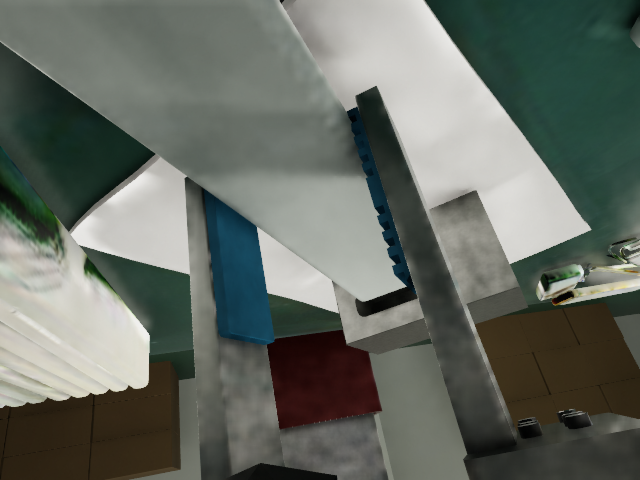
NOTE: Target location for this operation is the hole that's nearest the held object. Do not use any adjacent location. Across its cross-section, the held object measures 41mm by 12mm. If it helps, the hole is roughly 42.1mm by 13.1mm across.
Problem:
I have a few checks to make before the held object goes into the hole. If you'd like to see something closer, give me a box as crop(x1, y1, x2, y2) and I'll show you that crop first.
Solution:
crop(170, 10, 510, 350)
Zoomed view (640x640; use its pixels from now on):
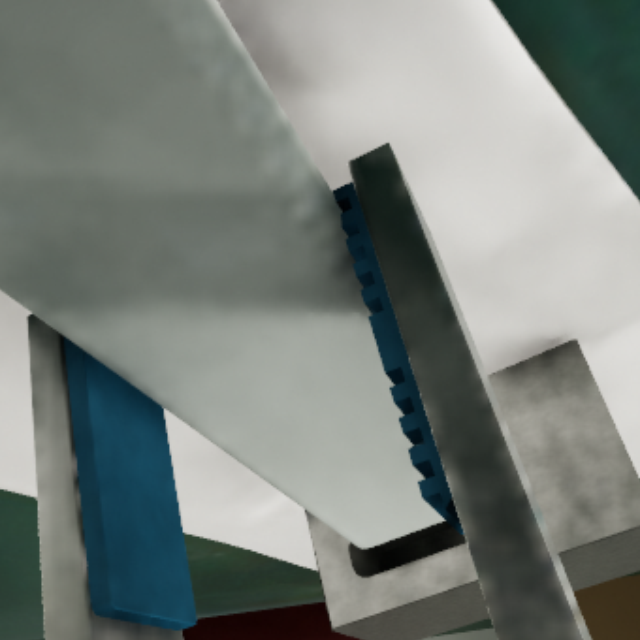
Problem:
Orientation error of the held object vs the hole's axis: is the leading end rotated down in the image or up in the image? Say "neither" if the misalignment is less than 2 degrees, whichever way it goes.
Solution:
neither
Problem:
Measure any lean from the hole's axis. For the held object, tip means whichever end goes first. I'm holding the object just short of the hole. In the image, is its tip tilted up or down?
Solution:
Down
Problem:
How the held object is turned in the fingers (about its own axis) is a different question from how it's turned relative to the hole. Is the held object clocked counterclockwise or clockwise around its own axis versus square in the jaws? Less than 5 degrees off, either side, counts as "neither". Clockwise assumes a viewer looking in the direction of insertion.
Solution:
neither
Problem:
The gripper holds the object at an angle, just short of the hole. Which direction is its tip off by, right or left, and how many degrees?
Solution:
Left, 4 degrees
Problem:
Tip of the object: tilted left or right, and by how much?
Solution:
Left by 4°
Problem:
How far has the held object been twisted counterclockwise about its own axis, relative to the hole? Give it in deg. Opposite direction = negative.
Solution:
+1
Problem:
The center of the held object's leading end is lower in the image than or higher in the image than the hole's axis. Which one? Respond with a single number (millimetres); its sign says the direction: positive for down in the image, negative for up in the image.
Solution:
-1.9
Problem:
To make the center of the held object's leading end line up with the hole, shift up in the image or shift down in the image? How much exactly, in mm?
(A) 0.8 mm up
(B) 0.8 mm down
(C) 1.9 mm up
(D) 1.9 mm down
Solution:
D
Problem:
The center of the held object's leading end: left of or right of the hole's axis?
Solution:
right
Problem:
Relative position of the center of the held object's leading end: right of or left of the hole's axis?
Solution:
right
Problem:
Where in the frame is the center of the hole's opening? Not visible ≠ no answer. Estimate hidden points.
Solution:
(418, 535)
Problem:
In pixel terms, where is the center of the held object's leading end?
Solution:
(423, 504)
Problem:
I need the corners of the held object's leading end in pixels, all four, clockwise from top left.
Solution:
(343, 511), (493, 453), (510, 496), (355, 553)
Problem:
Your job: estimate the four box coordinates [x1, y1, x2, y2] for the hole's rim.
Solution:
[345, 487, 497, 581]
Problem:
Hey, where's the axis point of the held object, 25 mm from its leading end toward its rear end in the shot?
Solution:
(392, 471)
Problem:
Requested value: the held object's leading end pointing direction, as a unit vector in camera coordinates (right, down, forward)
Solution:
[0.43, 0.37, 0.82]
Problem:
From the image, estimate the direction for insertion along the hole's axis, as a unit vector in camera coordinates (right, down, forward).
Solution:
[0.48, 0.33, 0.81]
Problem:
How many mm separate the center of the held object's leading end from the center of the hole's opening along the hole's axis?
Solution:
21.0 mm
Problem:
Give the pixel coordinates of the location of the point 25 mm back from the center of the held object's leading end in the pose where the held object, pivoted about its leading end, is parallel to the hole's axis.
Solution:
(385, 475)
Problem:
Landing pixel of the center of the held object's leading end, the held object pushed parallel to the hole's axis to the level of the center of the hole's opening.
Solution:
(449, 524)
